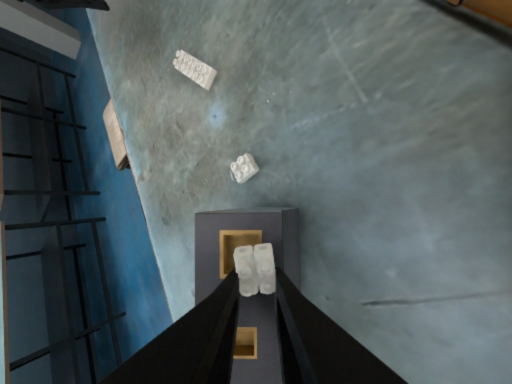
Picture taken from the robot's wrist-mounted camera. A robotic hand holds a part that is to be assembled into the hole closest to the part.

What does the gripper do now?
Swing the part's back end 4 degrees left and 14 degrees closer to the camera, pivoting on its leading end. Roll it 7 degrees clockwise, as seen from its back end. Move the part 10.4 mm left. Then slide it straight in.
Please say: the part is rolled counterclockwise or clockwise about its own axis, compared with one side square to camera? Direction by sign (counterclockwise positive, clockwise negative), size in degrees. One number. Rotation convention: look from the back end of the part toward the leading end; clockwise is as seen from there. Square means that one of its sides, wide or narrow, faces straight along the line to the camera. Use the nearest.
10
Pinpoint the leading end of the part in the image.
(256, 263)
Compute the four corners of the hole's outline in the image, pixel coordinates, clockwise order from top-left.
(223, 234), (257, 234), (258, 274), (223, 274)
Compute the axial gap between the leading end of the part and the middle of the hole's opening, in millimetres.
9.5 mm
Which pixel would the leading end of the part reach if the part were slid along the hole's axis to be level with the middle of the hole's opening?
(256, 258)
